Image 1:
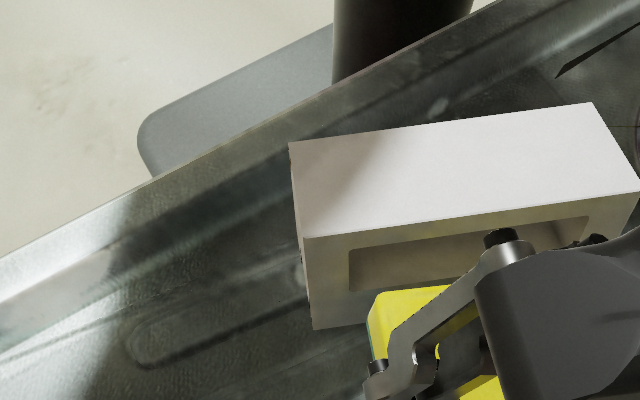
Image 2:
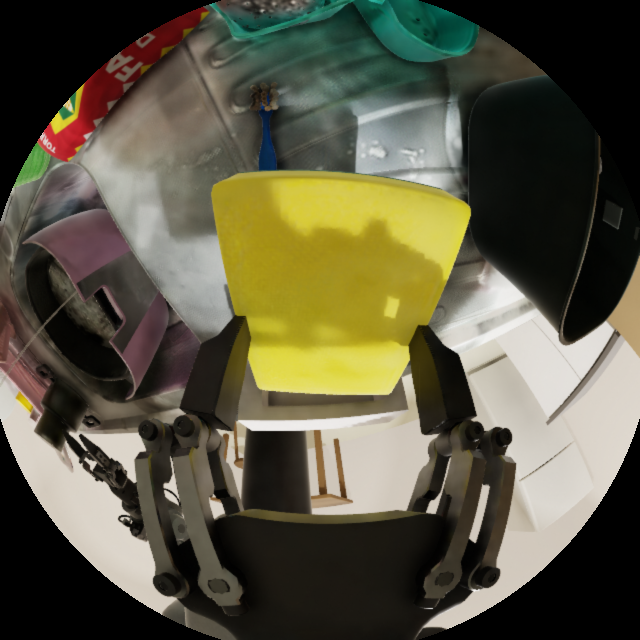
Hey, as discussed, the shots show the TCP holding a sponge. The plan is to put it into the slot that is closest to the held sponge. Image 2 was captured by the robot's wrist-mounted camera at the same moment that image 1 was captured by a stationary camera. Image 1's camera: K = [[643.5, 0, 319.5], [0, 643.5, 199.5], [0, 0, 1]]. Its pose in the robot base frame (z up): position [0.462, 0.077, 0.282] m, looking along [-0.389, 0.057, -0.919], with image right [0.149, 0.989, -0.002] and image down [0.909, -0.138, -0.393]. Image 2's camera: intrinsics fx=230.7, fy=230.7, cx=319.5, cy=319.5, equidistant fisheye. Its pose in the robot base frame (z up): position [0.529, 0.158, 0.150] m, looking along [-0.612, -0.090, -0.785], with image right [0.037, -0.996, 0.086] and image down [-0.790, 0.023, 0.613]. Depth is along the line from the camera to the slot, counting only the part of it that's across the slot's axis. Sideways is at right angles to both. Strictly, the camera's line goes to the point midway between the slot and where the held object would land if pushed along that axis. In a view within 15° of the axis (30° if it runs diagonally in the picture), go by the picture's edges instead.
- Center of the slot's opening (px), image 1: [465, 255]
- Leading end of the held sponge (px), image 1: [482, 290]
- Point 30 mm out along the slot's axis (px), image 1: [490, 326]
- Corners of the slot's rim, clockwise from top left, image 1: [348, 249], [591, 214], [570, 259], [349, 292]
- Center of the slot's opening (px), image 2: [324, 385]
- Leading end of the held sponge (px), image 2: [325, 379]
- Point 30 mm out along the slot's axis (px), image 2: [328, 368]
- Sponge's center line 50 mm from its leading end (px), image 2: [331, 322]
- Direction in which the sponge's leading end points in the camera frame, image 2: [-0.04, 0.72, 0.69]
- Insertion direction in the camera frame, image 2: [-0.06, 0.58, 0.81]
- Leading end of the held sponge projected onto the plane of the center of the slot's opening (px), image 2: [323, 387]
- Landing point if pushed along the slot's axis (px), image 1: [469, 252]
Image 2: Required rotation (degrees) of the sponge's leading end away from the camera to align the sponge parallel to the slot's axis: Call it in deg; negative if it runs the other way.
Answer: 10
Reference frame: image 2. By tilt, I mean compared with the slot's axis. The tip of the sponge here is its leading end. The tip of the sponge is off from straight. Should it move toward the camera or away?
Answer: away
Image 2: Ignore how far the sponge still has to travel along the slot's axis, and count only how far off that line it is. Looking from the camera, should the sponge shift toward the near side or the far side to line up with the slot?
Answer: Far side
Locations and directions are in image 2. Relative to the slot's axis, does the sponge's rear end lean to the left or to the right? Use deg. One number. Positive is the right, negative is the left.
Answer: -3
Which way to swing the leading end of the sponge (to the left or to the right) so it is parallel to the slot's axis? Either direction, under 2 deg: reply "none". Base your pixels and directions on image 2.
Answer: Left
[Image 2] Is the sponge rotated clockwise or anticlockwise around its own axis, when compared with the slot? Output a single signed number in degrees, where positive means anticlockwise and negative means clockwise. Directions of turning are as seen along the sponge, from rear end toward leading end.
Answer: -6
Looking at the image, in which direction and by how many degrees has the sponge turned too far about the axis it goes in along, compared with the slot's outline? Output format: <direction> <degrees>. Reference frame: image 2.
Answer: clockwise 6
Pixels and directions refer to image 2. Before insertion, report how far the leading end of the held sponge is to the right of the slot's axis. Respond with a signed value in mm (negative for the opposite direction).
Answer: -0.5
